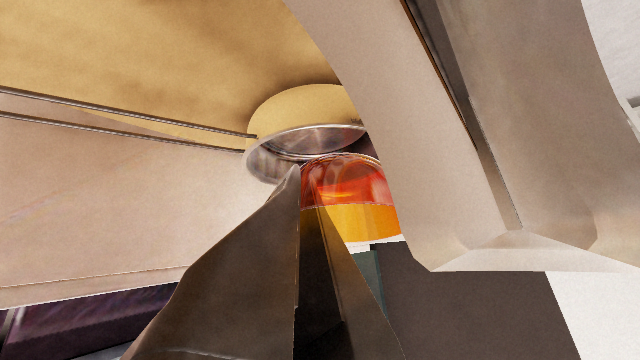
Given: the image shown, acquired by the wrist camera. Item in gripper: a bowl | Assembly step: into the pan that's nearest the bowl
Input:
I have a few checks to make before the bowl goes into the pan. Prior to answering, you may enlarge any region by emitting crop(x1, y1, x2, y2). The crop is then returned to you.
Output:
crop(190, 0, 530, 340)
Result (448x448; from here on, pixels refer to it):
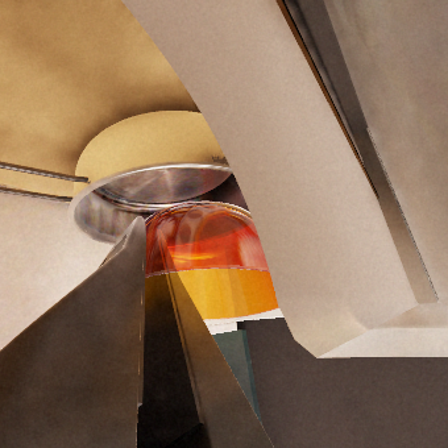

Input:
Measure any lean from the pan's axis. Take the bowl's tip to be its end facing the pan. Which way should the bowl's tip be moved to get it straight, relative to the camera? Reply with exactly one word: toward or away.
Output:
toward

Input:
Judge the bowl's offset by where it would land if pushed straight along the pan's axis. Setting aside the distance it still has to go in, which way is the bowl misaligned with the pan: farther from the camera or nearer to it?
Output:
Nearer

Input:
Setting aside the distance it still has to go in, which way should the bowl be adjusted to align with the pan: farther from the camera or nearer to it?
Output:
Farther
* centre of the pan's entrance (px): (170, 221)
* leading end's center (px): (196, 231)
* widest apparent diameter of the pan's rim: 192 px
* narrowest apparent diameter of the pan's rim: 77 px
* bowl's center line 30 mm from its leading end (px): (201, 294)
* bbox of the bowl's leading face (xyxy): [141, 198, 252, 254]
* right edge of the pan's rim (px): (262, 210)
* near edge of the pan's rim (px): (159, 170)
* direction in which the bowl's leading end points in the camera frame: [-0.02, -0.88, 0.48]
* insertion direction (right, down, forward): [-0.09, -0.94, 0.32]
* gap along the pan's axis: 10.3 mm
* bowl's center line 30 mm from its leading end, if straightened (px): (204, 296)
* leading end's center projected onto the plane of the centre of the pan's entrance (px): (194, 211)
